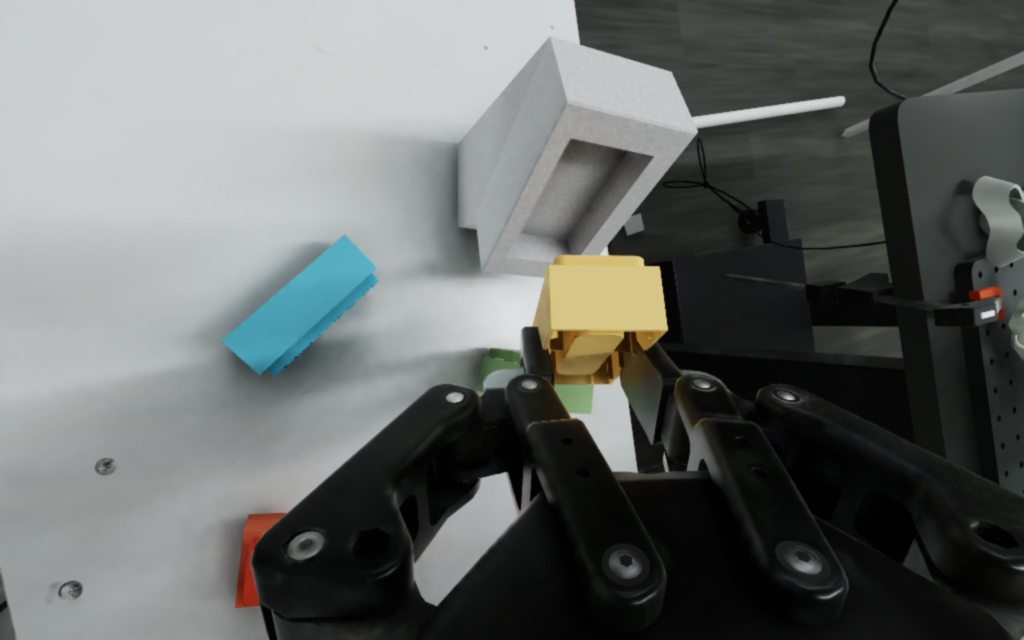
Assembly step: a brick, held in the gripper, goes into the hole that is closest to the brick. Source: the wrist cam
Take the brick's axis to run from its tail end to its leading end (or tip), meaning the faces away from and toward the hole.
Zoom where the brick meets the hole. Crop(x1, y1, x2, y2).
crop(350, 60, 760, 470)
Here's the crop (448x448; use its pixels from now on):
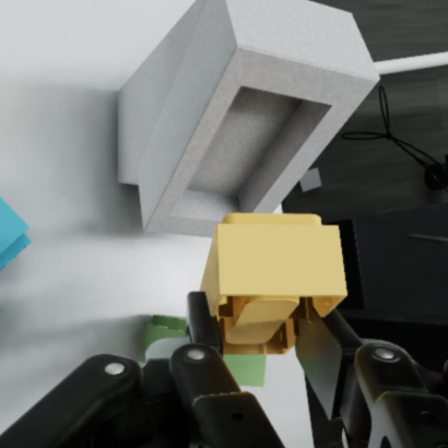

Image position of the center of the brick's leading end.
(253, 257)

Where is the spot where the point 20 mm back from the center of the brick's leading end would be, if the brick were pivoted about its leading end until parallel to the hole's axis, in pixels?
(266, 314)

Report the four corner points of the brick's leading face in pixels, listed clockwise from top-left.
(223, 211), (323, 213), (275, 289), (203, 288)

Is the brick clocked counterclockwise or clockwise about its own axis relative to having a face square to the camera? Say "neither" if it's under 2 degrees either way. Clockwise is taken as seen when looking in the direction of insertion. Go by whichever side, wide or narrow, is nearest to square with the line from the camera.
clockwise

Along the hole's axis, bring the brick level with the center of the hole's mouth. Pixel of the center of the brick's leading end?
(232, 163)

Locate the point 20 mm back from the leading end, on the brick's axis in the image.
(257, 318)

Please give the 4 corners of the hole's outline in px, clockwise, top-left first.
(241, 85), (332, 105), (243, 224), (170, 215)

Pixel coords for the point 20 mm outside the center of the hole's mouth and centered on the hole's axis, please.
(253, 212)

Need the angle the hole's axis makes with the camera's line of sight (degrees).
50 degrees

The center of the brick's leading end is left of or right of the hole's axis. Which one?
left

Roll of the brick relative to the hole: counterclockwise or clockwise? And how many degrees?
counterclockwise, 17 degrees

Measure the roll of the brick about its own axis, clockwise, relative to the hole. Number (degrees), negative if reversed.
-17

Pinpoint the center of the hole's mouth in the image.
(242, 166)

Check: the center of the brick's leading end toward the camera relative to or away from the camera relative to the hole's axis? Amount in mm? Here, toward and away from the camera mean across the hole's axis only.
toward, 2.6 mm

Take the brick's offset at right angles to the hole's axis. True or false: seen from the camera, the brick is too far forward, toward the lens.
True

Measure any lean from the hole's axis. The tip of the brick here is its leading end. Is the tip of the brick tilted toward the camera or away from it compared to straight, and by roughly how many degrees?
Toward the camera, 7°

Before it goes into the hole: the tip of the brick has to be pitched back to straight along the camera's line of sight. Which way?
Away from the lens

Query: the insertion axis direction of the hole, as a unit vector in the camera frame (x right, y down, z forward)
[-0.12, -0.87, 0.48]
